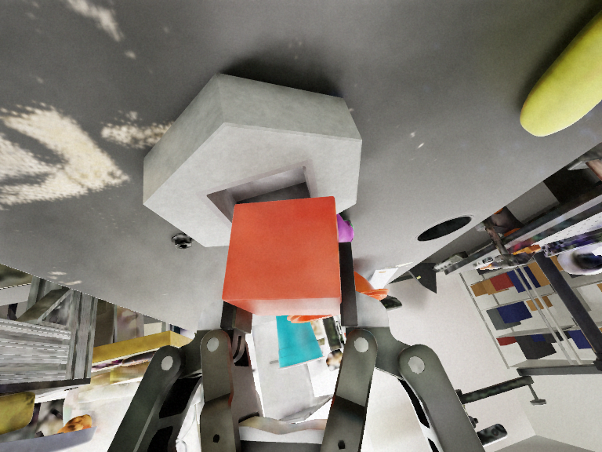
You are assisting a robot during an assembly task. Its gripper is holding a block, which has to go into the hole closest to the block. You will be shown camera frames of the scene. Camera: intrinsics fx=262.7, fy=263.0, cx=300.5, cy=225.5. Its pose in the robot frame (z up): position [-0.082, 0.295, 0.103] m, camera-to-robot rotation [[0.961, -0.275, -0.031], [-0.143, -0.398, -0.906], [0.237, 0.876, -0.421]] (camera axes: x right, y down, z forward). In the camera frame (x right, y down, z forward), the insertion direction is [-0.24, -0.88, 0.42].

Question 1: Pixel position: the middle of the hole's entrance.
(268, 204)
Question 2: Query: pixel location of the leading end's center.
(292, 222)
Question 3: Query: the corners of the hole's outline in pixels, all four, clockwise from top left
(205, 194), (305, 165), (315, 211), (241, 233)
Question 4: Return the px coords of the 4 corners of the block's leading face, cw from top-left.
(233, 203), (334, 194), (338, 236), (262, 241)
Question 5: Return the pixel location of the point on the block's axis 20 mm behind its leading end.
(291, 258)
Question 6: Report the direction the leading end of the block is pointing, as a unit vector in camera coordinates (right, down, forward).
[0.01, -0.90, 0.44]
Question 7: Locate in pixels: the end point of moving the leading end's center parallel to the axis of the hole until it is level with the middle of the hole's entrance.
(287, 200)
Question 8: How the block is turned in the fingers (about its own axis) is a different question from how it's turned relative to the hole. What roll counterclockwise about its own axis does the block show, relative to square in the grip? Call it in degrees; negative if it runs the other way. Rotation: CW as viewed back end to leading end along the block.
0
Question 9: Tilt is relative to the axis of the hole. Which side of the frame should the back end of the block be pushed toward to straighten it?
Right
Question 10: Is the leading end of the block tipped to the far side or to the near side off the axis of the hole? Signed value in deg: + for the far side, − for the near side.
1
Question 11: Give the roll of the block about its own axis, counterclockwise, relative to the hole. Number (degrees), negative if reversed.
1
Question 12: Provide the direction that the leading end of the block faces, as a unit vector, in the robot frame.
[0.24, -0.05, -0.97]
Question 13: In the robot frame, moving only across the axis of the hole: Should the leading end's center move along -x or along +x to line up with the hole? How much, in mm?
-x, 10.5 mm
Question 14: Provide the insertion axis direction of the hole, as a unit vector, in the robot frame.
[0.00, 0.00, -1.00]
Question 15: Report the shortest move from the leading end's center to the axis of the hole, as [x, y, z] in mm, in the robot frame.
[-10.5, 1.2, 0.0]
